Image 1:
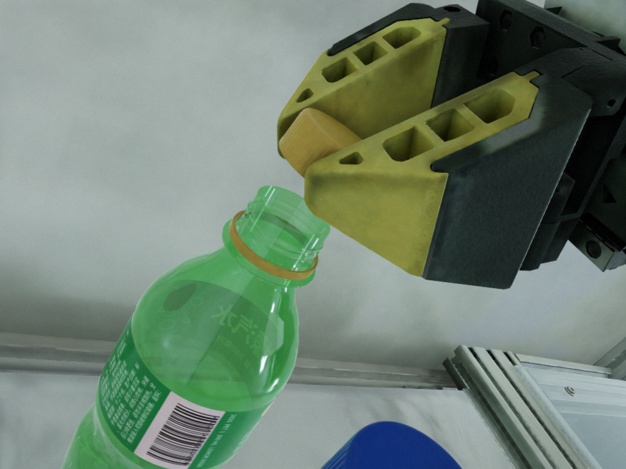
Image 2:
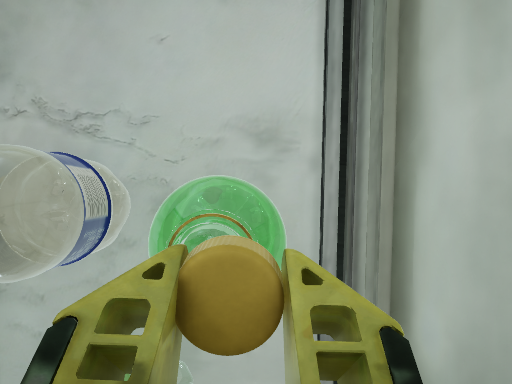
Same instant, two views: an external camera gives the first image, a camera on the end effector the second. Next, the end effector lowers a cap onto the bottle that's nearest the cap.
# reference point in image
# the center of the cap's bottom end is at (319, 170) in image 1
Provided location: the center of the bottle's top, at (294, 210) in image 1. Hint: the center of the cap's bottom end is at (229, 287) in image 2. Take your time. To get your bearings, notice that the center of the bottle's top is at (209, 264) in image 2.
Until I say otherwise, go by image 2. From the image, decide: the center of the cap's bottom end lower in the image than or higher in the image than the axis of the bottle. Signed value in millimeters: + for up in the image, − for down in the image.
-4.9

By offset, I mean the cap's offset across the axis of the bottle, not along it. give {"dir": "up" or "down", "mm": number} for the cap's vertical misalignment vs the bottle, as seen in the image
{"dir": "down", "mm": 4.9}

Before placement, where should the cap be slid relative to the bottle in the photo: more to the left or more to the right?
It should be slid more to the left.

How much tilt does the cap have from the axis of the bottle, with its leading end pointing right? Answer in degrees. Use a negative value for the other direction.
2

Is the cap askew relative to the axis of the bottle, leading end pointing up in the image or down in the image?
Up

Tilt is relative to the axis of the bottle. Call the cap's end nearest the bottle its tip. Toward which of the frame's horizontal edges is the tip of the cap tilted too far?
Toward the top edge
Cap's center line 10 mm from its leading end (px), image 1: (339, 144)
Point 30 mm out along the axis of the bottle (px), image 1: (346, 126)
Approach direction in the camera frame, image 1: [-0.49, 0.75, 0.43]
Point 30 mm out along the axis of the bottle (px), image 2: (201, 282)
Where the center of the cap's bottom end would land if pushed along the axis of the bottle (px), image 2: (230, 279)
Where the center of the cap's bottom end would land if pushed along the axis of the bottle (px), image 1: (300, 201)
